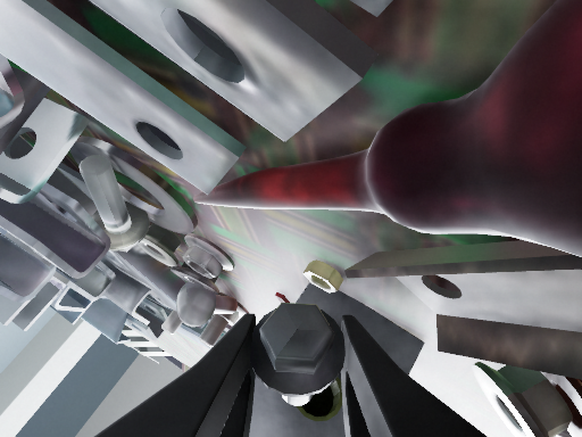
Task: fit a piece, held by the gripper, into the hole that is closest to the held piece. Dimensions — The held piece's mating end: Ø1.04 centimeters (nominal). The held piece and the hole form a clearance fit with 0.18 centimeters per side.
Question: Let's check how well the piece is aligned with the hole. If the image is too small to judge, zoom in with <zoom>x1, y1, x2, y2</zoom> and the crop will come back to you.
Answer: <zoom>260, 300, 390, 430</zoom>
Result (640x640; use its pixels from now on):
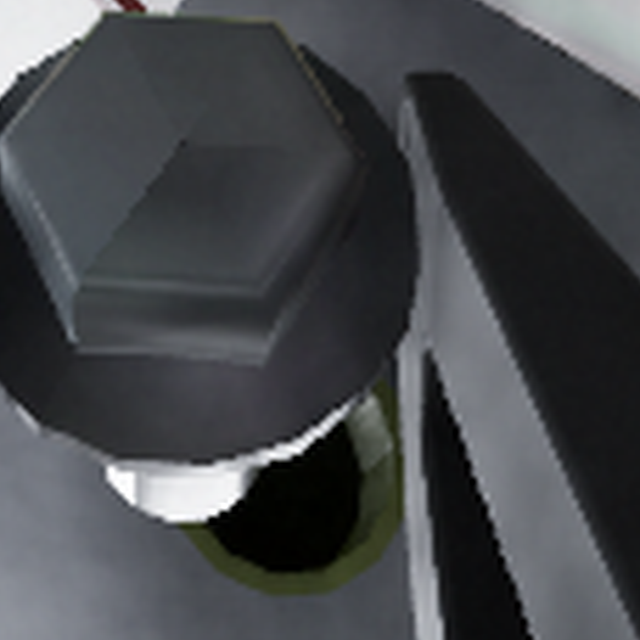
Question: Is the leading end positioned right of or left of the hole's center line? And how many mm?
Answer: left, 7.0 mm
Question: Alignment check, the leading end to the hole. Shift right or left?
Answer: right
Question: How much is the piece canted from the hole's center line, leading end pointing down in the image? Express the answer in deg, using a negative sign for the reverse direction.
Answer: 17.1
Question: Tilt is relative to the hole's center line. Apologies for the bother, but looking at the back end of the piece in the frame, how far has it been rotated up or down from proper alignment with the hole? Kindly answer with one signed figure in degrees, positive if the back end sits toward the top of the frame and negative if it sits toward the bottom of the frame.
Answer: +17.1°
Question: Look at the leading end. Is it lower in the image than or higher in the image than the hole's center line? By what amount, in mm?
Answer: higher, 0.2 mm
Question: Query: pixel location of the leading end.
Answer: (183,441)
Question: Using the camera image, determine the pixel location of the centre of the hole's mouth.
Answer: (287,456)
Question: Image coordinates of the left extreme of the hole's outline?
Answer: (181,456)
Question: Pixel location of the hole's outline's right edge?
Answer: (394,456)
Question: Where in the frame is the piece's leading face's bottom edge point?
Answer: (184,528)
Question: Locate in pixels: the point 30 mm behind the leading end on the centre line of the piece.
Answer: (181,202)
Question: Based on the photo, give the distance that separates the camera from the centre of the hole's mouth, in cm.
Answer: 14.2 cm
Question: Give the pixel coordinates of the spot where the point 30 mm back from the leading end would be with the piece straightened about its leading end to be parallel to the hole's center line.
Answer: (191,385)
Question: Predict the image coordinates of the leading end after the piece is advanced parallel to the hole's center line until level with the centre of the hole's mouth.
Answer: (181,454)
